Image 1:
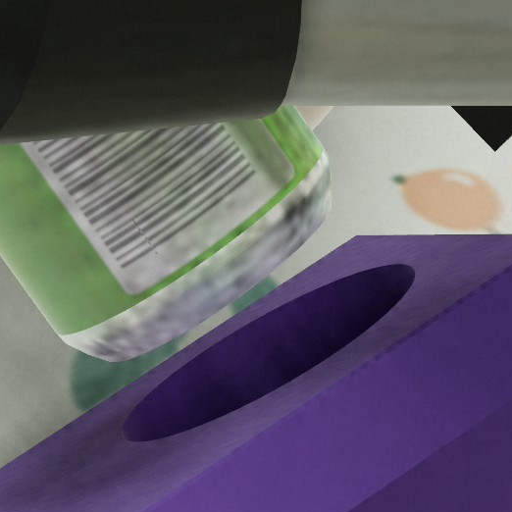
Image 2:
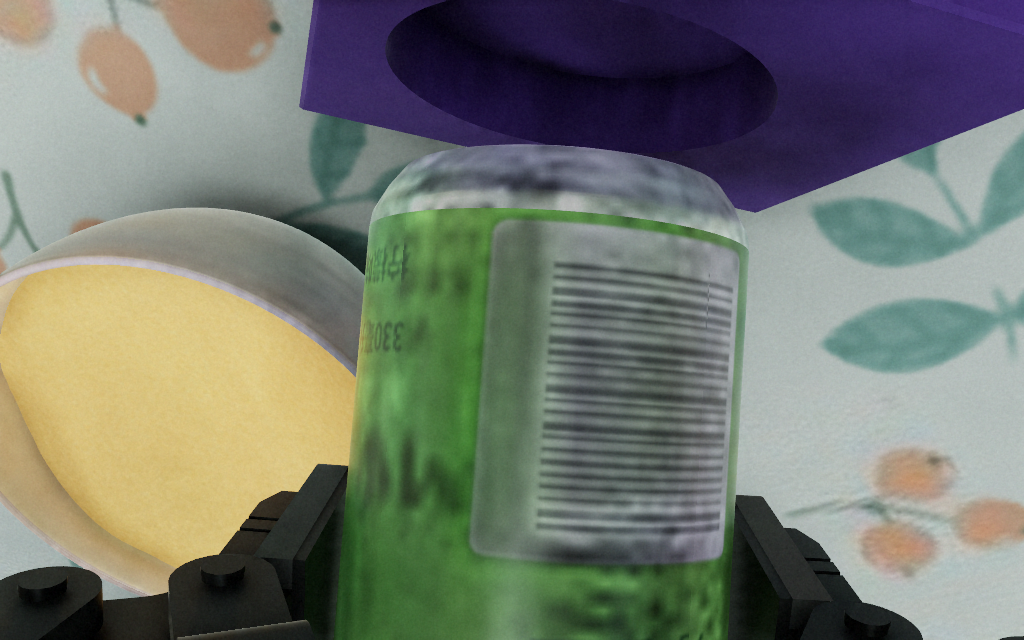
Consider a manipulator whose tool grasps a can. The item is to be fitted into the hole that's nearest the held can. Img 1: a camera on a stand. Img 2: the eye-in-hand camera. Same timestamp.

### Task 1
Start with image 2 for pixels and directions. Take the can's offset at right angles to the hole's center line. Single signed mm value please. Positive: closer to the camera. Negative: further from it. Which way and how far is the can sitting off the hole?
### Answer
-2.8
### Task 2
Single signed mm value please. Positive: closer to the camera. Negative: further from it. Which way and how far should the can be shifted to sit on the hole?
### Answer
2.8
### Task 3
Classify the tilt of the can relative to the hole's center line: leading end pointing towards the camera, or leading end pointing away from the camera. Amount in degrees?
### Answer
Towards, 3.1°
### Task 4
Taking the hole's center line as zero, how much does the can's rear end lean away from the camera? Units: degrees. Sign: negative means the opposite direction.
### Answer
3.1
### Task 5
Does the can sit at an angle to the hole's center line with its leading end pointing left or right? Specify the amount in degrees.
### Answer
Left, 4.3°
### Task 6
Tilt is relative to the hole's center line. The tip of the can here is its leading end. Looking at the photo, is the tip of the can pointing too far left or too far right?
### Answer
It's pointing too far left.
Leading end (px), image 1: x=218, y=280
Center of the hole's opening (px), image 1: x=267, y=351
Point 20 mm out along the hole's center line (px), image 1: x=212, y=254
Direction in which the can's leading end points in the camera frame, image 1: [0.56, 0.80, 0.22]
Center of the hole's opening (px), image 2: x=578, y=87
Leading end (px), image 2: x=561, y=185
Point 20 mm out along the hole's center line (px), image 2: x=559, y=213
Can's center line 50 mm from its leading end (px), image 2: x=538, y=513
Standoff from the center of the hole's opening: 14.9 mm
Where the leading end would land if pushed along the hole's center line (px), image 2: x=575, y=94
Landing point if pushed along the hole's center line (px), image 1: x=259, y=352
